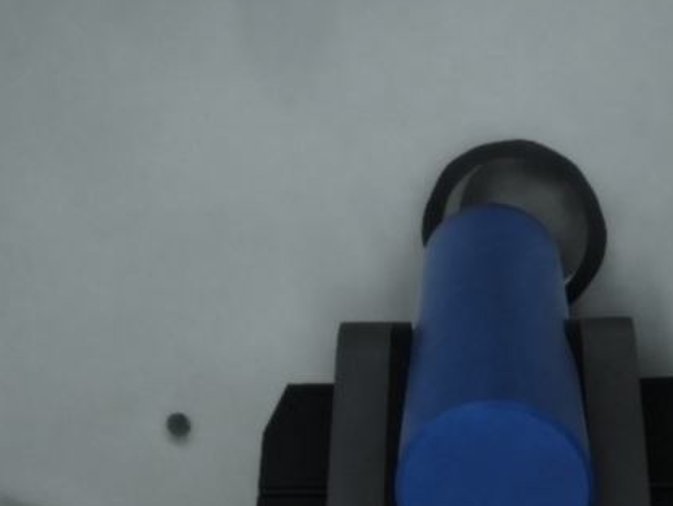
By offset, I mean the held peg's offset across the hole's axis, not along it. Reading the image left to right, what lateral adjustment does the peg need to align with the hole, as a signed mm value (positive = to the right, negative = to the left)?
+1.7 mm
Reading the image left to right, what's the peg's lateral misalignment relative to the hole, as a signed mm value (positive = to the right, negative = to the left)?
-1.7 mm
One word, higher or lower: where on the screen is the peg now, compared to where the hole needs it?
lower
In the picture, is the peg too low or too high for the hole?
It's too low in the picture.
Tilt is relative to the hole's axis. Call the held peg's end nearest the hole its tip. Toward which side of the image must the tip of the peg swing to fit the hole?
Right
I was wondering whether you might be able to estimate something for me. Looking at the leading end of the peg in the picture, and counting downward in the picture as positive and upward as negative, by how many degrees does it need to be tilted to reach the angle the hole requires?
+8°
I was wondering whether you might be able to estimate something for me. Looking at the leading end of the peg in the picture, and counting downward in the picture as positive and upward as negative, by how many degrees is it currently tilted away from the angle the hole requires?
-8°
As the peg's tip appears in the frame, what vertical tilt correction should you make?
Tip tilted down
